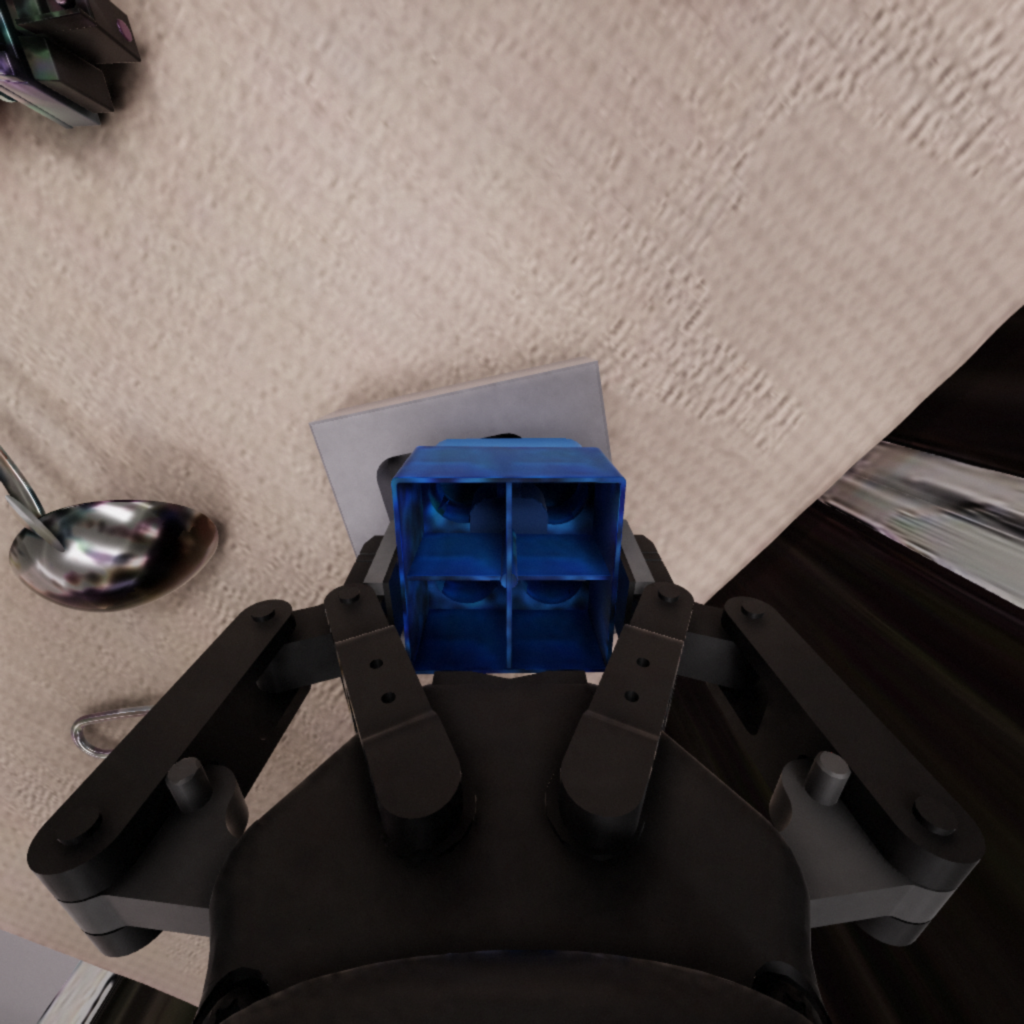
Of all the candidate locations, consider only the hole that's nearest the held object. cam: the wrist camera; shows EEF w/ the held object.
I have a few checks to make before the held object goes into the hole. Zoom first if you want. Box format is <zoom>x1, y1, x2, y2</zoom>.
<zoom>270, 270, 750, 750</zoom>
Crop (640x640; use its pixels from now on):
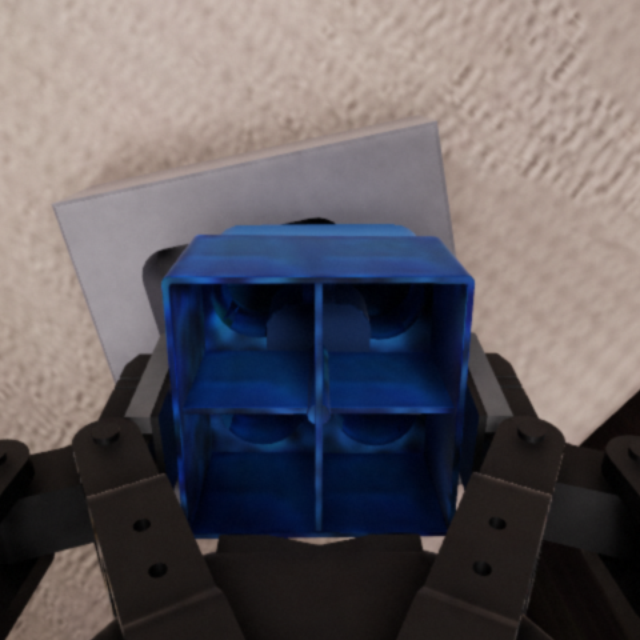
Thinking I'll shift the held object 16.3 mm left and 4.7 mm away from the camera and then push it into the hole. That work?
Not yet. Twist the held object 12° counterclockwise, as seen from its rear end. Then make that move, and slide it straight in.
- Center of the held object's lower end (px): (318, 325)
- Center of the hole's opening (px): (262, 333)
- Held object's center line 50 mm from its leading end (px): (318, 402)
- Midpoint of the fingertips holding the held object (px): (318, 368)
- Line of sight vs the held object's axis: 20°
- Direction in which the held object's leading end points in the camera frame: [-0.01, -0.34, 0.94]
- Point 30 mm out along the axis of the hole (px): (252, 375)
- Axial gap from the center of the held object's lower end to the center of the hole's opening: 0.9 mm
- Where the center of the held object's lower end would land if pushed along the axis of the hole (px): (318, 324)
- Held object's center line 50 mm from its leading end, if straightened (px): (318, 404)
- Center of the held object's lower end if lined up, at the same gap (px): (262, 334)
